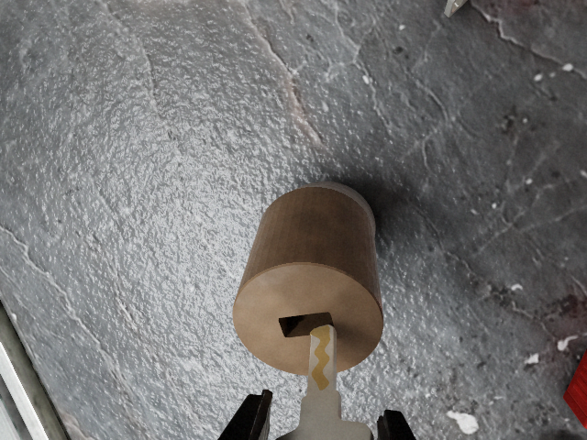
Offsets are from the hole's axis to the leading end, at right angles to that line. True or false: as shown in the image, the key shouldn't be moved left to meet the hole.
False
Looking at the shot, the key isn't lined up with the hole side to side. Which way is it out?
Right
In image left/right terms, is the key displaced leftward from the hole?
No
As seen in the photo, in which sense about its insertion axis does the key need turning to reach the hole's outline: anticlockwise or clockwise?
clockwise
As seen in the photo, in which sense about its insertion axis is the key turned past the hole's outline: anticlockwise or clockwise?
anticlockwise
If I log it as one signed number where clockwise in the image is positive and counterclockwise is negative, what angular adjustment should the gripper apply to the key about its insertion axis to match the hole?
9.6°
